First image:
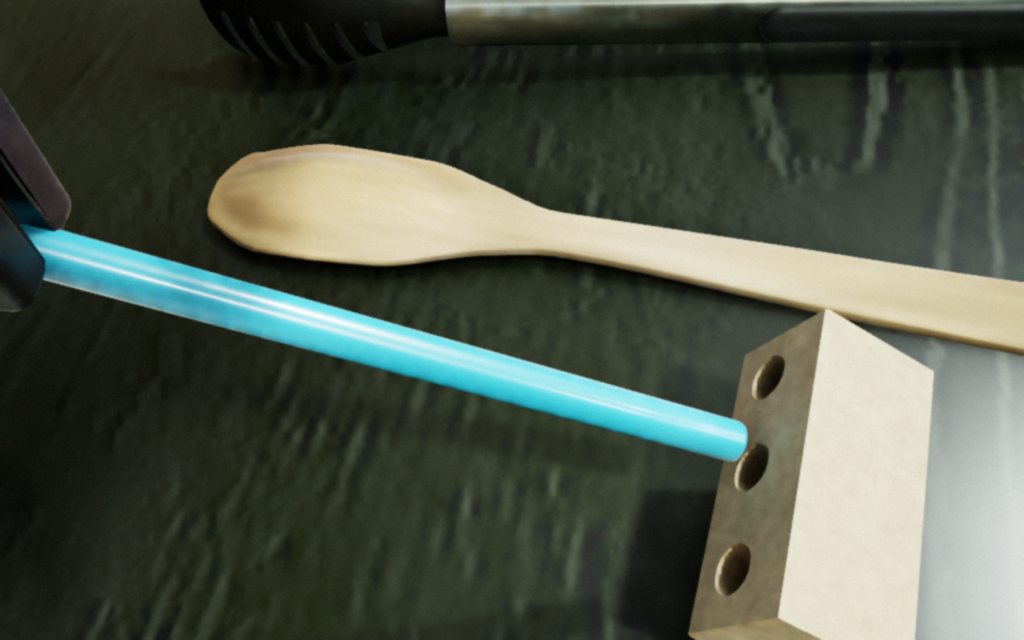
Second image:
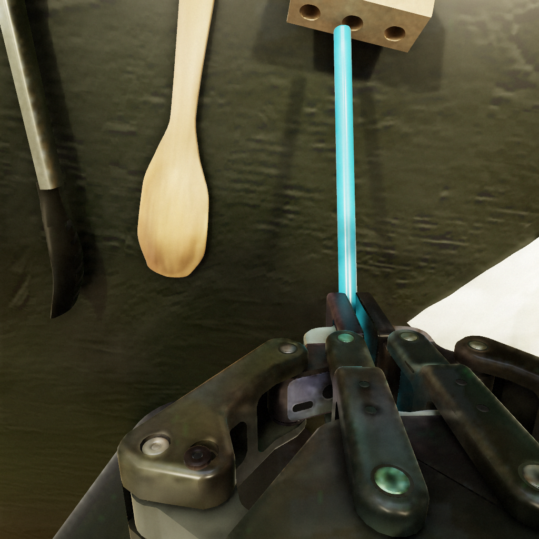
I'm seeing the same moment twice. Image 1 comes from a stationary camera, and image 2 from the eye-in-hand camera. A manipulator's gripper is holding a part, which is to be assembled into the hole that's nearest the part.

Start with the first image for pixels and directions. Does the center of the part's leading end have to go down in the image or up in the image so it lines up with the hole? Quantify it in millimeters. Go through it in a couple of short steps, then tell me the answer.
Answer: Leading end at (737, 442), hole at (751, 467)
Gap along the axis ≈ 2.9 mm
Pushed straight in, it lands at (751, 449)
Its miss has a component of 15.6 px up in the image
Scale that way ≈ 5.81 px/mm
Offset = 15.6 / 5.81 = 2.7 mm
Final answer: Down, 2.7 mm
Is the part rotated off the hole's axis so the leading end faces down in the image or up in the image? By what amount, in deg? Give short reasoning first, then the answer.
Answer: Leading end at (737, 442)
50 mm back along its center line: (468, 368)
If it were straight, that would be at (487, 307)
The difference has a component of 61.9 px down in the image
At about 6.29 px/mm, that's 61.9 / 6.29 = 9.8 mm
Its tail end leans asin(9.8 / 50) = 11° that way, so its leading end points up in the image
Final answer: Up, 11°
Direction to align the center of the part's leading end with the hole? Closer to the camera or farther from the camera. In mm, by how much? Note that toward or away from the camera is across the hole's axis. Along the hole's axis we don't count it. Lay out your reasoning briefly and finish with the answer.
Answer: The first image: leading end at (737, 442), hole at (751, 467)
The second image: leading end at (342, 28), hole at (352, 23)
Let g be the gap along the axis, d the offset away from the first image's camera, and s the offset downward in the first image
s ≈ -2.7 mm
In the first image it looks 3.9 mm out along the axis: 0.87 g + 0.49 d = 3.9
In the second image it looks -3.8 mm across the axis (right is positive): -0.64 d + 0.77 s = -3.8
Solving: g = 3.0 mm, d = 2.7 mm
Final answer: Closer, 2.7 mm
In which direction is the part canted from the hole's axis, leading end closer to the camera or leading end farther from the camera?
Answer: Farther
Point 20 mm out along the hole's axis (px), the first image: (654, 415)
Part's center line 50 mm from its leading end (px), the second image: (344, 144)
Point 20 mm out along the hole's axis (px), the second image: (343, 67)
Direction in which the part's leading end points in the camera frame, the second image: [-0.01, -1.00, 0.07]
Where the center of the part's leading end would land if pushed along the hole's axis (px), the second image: (343, 22)
